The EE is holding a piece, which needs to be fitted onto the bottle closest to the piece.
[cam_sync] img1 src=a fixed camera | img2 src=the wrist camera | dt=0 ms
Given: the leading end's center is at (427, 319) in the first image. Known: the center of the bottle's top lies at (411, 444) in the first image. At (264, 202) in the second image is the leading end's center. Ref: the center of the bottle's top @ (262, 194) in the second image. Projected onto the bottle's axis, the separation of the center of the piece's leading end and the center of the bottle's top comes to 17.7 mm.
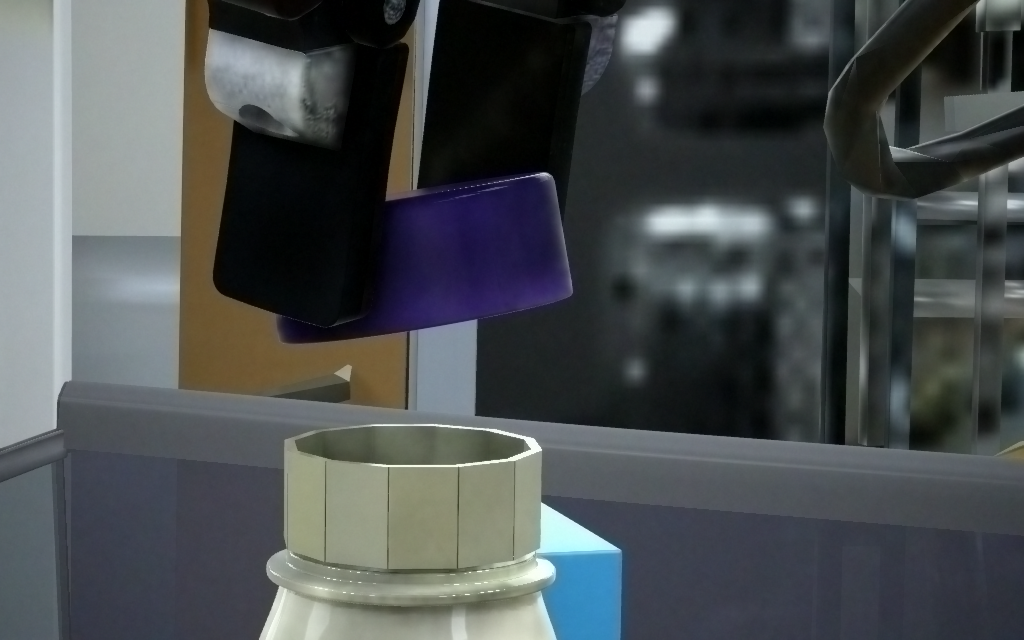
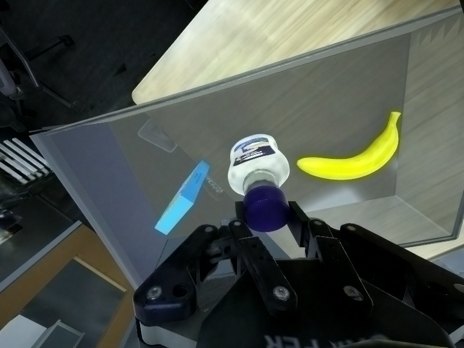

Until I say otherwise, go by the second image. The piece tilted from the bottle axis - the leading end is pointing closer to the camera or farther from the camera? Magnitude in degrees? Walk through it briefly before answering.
If it were straight, the piece would be seen about 34° from end-on
It's seen about 45° from end-on
Its rear end leans 45 - 34 = 11° farther from the camera, so its leading end points closer to the camera
Final answer: Closer, 11°
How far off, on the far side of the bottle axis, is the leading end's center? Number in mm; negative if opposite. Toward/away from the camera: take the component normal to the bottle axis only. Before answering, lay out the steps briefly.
The second image: leading end at (264, 202), bottle at (262, 194)
The first image: leading end at (427, 319), bottle at (411, 444)
Let g be the gap along the axis, d the offset away from the second image's camera, and s the offset to the right in the second image
s ≈ -0.1 mm
In the second image it looks 7.6 mm out along the axis: 0.52 g + 0.85 d = 7.6
In the first image it looks 17.4 mm out along the axis: 0.99 g + 0.06 d - 0.16 s = 17.4
Solving: g = 17.7 mm, d = -1.9 mm
Final answer: -1.9
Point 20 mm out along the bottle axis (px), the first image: (414, 302)
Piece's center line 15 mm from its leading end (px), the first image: (409, 213)
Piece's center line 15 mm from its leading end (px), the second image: (266, 215)
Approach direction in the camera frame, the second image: [0.04, -0.42, 0.91]
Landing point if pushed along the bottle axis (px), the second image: (261, 192)
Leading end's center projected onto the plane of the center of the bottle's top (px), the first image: (425, 445)
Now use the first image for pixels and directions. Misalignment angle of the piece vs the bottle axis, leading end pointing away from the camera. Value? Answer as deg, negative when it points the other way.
-4
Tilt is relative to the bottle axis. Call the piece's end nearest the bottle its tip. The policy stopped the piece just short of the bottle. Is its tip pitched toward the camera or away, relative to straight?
Its tip is pitched toward the camera.
